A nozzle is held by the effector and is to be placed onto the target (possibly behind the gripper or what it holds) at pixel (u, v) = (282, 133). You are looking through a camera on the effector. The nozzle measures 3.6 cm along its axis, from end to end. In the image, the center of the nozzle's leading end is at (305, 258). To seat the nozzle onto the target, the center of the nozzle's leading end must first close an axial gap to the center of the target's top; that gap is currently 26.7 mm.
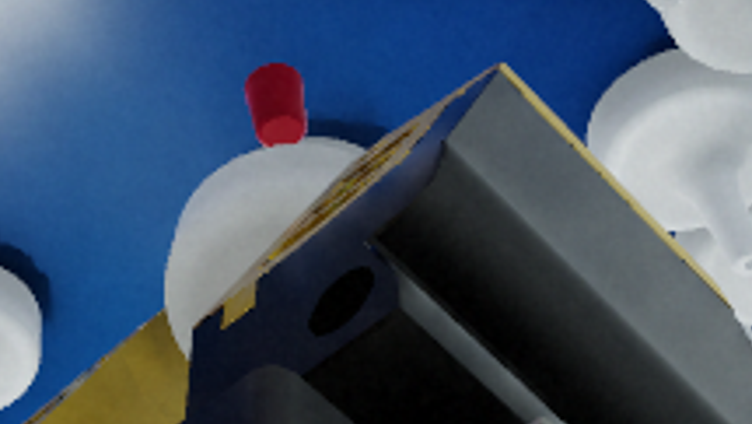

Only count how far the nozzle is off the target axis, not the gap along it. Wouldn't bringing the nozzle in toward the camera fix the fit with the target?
No
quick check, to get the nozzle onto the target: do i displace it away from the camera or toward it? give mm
away from the camera, 1.8 mm
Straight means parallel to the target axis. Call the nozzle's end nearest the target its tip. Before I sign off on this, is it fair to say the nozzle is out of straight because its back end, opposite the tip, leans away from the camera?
No
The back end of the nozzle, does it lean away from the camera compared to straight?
No
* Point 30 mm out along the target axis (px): (309, 287)
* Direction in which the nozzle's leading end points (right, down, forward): [0.14, -0.53, 0.84]
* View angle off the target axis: 39.2°
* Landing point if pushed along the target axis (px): (281, 122)
